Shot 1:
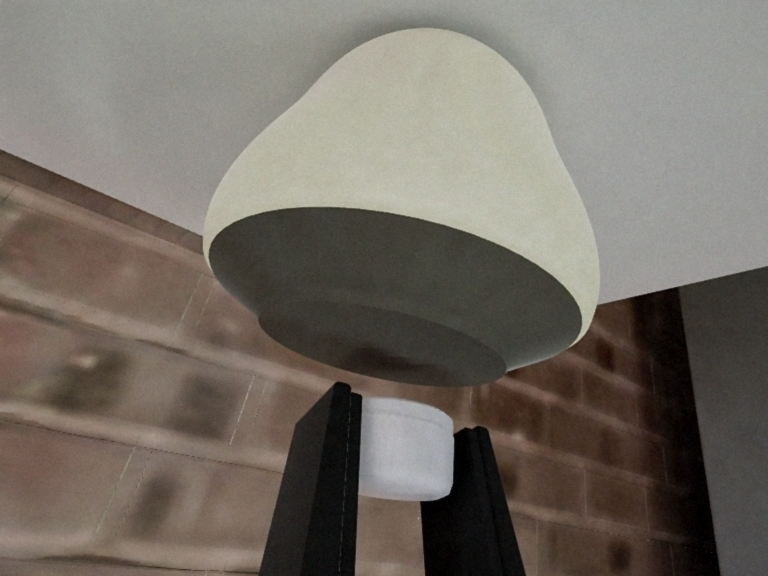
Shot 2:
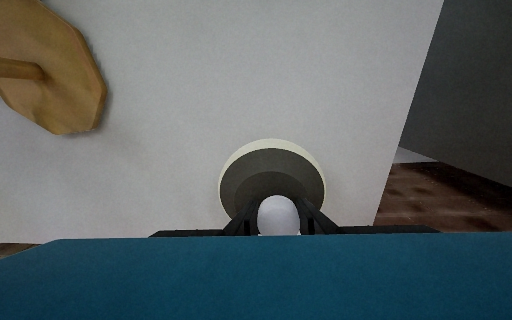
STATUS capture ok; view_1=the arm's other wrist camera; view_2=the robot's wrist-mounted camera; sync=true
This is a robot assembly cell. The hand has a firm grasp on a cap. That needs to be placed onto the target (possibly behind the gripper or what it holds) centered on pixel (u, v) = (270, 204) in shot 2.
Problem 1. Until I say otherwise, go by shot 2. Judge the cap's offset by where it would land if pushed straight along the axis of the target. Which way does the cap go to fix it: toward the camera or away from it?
Away from the camera, 4.9 mm.
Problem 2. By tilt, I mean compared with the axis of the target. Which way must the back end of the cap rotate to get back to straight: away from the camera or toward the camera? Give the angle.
Away from the camera, 11.8°
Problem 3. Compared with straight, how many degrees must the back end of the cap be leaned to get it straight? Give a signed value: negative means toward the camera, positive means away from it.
+11.8°
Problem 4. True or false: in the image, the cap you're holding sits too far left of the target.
False
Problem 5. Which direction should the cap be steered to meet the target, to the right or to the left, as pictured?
It should be steered to the left.
